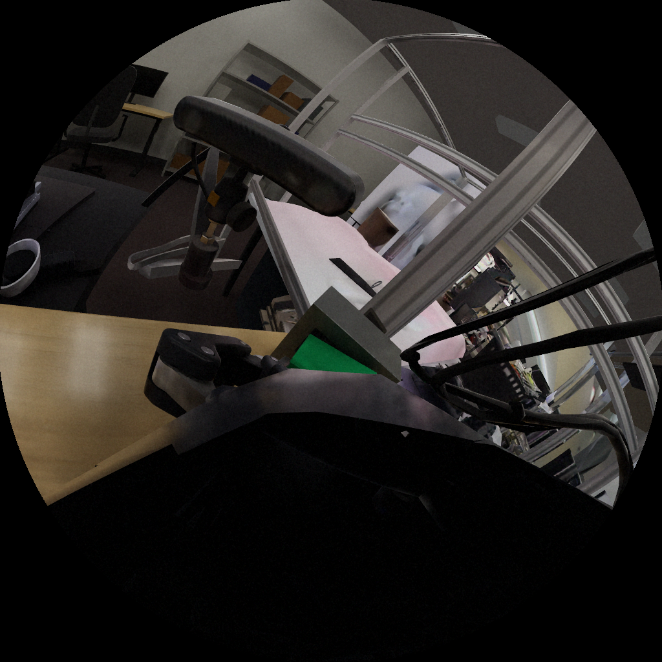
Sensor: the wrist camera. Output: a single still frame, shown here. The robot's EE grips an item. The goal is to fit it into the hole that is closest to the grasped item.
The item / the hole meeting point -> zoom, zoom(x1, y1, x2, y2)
zoom(280, 280, 460, 460)
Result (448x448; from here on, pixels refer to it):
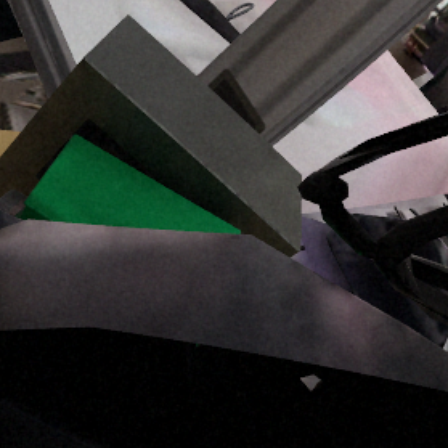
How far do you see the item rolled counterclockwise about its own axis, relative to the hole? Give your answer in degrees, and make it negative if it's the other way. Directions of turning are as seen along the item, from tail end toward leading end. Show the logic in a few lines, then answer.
Across its leading end, its midline runs from [57, 165] to [217, 258]
Matched to the hole, that would run from [66, 152] to [205, 268]
So it's rolled about 12° counterclockwise
Answer: 12
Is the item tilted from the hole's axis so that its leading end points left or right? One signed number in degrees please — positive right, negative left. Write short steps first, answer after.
Leading end at [138, 213]
10 mm back along its center line: [129, 231]
If it were straight, that would be at [130, 230]
The difference has a component of 0.2 px left
At about 3.11 px/mm, that's 0.2 / 3.11 = 0.1 mm
Its tail end leans asin(0.1 / 10) = 1° that way, so its leading end points right
Answer: 1
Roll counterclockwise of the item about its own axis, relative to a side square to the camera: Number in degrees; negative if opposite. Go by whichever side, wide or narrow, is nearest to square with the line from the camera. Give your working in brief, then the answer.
Across its leading end, its midline runs from [57, 165] to [217, 258]
Square to the camera, that would run from [54, 174] to [223, 250]
So it's rolled about 8° clockwise
Answer: -8
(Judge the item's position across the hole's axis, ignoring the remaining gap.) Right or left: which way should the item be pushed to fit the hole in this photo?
It should be pushed to the left.
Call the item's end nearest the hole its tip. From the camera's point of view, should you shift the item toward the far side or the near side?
The far side
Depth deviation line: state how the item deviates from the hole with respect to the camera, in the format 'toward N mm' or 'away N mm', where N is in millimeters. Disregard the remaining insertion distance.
toward 2.2 mm
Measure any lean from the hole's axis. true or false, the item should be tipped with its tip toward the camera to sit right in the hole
false
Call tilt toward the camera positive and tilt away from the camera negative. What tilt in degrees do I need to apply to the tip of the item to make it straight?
-4°
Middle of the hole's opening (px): [132, 210]
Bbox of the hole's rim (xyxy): [34, 117, 233, 289]
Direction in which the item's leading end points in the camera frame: [0.29, -0.49, 0.82]
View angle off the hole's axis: 38°
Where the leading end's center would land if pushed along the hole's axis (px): [140, 208]
